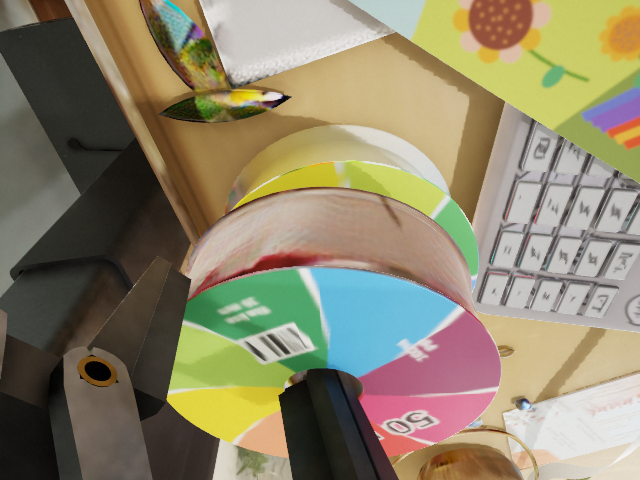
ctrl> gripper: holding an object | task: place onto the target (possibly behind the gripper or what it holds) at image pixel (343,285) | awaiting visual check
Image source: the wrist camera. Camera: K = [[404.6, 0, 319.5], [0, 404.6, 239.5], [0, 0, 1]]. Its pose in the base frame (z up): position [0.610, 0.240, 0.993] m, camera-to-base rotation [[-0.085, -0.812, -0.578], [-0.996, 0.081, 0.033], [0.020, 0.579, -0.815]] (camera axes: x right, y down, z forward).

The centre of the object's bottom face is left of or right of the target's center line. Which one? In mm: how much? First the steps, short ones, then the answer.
Leading end at (326, 304), target at (343, 285)
Gap along the axis ≈ 22.9 mm
Pushed straight on, it lands at (325, 270)
Its miss has a component of 16.9 px left
Scale that way ≈ 2.09 px/mm
Offset = 16.9 / 2.09 = 8.1 mm
Answer: 8.1 mm left
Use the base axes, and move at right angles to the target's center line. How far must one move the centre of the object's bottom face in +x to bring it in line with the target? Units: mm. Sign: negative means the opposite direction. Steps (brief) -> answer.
Move right ≈ 8.1 mm, along [-0.01, -1.00, 0.00]
Move away from the camera ≈ 10.2 mm, along [-1.00, 0.01, 0.00]
x: 8.1 × -0.01 + 10.2 × -1.0 = -10.3 mm
Answer: -10.3
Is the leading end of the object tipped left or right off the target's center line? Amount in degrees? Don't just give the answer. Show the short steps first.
Leading end at (326, 304)
20 mm back along its center line: (325, 344)
If it were straight, that would be at (328, 341)
The difference has a component of 3.2 px left
At about 2.58 px/mm, that's 3.2 / 2.58 = 1.2 mm
Its back end leans asin(1.2 / 20) = 3° that way, so its leading end points right
Answer: 3 deg right
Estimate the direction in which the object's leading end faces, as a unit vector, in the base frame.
[0.07, -0.06, -1.00]
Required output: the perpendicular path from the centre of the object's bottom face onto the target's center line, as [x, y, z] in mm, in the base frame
[-10.3, -8.0, 0.0]
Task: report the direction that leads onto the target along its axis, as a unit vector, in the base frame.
[0.00, 0.00, -1.00]
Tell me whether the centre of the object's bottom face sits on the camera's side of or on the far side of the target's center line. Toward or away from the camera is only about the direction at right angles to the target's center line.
Camera's side
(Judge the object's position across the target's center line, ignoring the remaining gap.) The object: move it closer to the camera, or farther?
Farther
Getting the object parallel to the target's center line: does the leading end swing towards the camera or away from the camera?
Away
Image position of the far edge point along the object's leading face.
(334, 381)
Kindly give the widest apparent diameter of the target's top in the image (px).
272
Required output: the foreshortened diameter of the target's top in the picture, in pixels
207
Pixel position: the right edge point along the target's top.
(478, 275)
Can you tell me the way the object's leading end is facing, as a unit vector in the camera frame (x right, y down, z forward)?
[0.04, -0.64, 0.77]
